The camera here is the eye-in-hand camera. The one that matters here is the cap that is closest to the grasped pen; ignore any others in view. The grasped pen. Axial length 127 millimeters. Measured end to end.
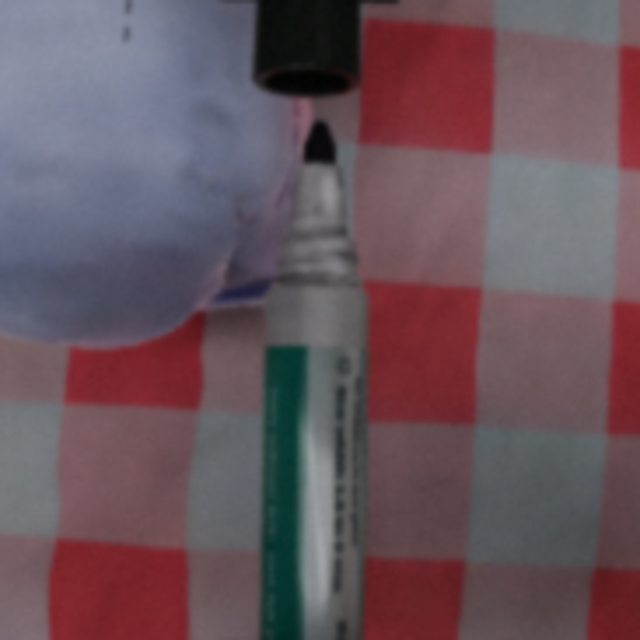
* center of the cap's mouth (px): (307, 82)
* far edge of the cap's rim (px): (307, 95)
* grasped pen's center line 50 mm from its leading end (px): (314, 444)
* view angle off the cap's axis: 73°
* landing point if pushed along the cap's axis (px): (320, 96)
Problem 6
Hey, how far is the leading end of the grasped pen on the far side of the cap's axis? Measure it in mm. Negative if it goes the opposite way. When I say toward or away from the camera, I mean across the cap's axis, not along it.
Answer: 7
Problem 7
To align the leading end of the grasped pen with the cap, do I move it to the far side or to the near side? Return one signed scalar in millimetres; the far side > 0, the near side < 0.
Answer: -7
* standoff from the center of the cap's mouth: 4 mm
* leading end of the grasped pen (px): (320, 121)
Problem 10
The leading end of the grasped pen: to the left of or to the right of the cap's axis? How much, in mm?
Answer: right, 2 mm
